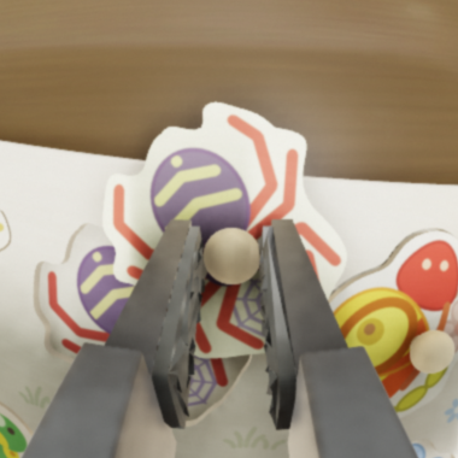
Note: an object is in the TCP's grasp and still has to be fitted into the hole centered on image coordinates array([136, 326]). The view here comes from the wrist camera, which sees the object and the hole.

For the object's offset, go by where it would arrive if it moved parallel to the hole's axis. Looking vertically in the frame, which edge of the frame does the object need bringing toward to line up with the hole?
The bottom edge

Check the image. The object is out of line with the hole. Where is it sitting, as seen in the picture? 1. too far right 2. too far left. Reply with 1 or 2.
1

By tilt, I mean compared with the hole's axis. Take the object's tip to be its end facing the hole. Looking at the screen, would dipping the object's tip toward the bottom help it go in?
Yes

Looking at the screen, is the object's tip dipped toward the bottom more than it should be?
No

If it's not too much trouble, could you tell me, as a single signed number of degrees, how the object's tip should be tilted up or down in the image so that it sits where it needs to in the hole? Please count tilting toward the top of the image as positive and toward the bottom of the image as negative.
-3°
